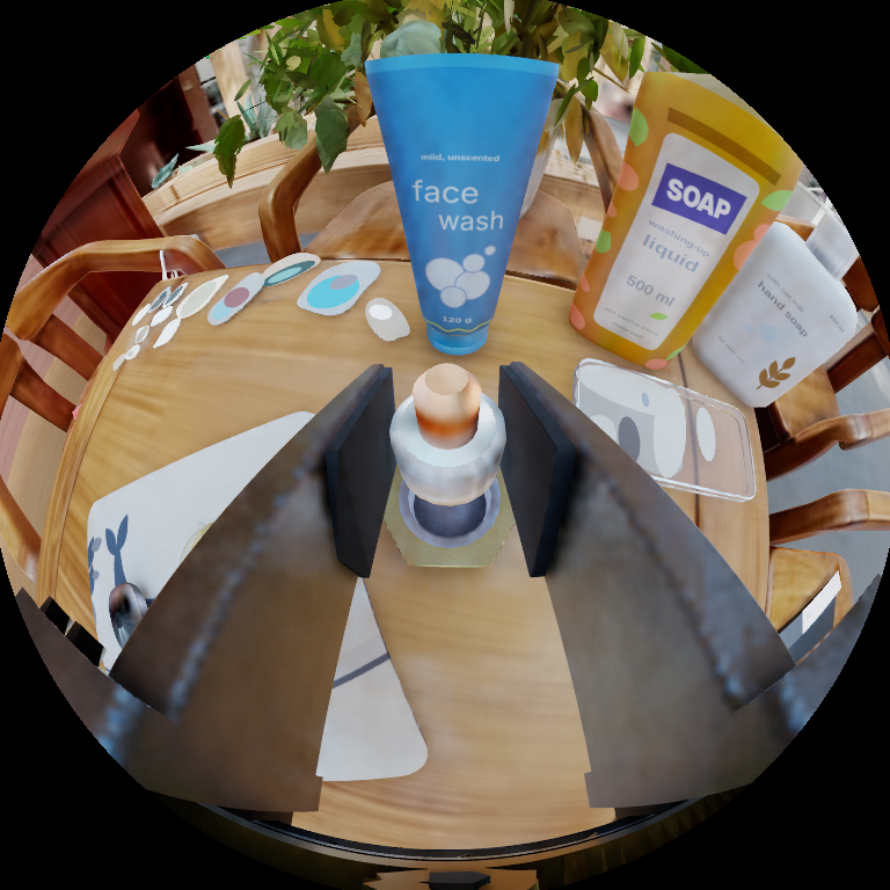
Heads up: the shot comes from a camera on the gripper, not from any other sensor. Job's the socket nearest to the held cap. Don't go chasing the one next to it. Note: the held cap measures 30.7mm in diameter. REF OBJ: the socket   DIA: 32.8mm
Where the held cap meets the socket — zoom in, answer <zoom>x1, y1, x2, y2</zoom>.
<zoom>330, 330, 610, 610</zoom>
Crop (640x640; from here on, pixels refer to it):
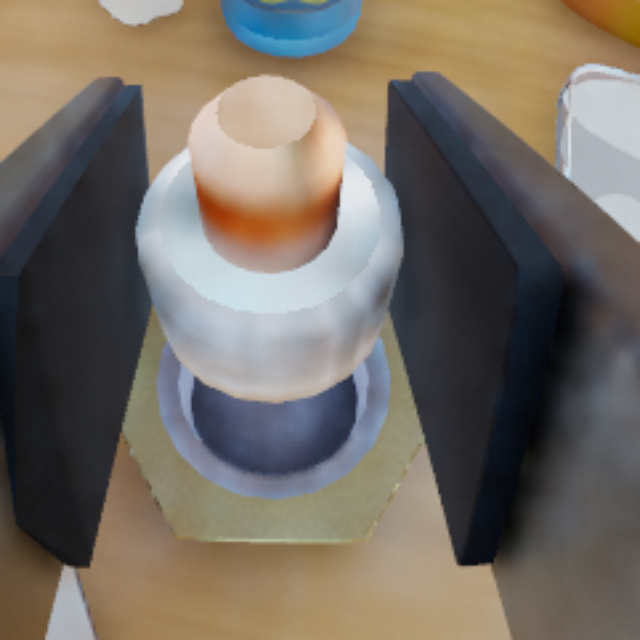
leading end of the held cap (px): [272, 293]
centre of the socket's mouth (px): [273, 381]
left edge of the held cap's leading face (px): [158, 294]
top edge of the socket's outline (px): [273, 291]
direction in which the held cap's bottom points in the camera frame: [0.03, 0.51, 0.86]

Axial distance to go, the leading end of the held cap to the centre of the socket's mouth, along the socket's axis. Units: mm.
Can't tell exactly from nearly end-on: probably 20 to 33 mm. A look from the side would help.
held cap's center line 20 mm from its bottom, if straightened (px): [270, 232]
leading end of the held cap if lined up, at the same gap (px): [271, 331]
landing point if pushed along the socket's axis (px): [274, 352]

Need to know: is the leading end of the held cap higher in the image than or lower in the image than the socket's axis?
higher

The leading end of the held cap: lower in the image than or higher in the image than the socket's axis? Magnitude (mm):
5 mm higher

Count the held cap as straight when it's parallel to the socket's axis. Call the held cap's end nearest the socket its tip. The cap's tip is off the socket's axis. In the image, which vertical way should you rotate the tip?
Up
